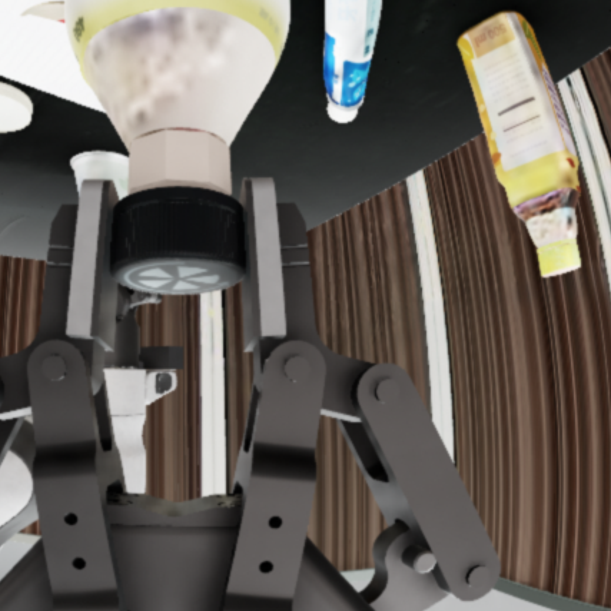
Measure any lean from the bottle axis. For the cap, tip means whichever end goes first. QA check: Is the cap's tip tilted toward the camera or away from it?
The tip is tilted 6° away from the camera.
